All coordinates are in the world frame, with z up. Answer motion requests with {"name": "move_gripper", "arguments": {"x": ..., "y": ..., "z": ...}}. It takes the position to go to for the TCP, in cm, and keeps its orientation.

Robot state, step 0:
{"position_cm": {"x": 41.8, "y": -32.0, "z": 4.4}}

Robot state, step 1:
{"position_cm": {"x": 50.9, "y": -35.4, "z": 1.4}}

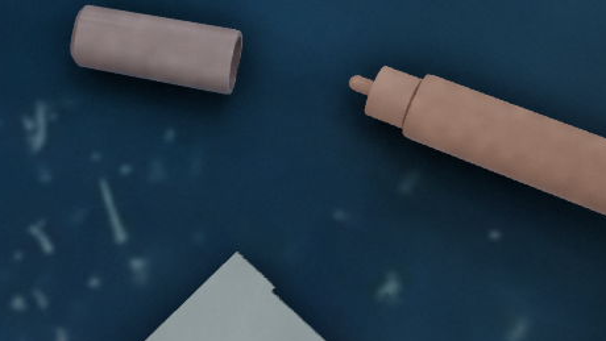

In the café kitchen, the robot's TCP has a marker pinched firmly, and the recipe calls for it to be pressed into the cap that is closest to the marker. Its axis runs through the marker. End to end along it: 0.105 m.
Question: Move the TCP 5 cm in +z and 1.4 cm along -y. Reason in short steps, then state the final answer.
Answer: Now at {"x": 50.9, "y": -35.4, "z": 1.4}
Move by {"x": 0.0, "y": -1.4, "z": 5.0}
x: 50.9 + 0.0 = 50.9
y: -35.4 - 1.4 = -36.8
z: 1.4 + 5.0 = 6.4
Answer: {"name": "move_gripper", "arguments": {"x": 50.9, "y": -36.8, "z": 6.4}}

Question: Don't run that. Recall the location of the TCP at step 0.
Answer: {"x": 41.8, "y": -32.0, "z": 4.4}
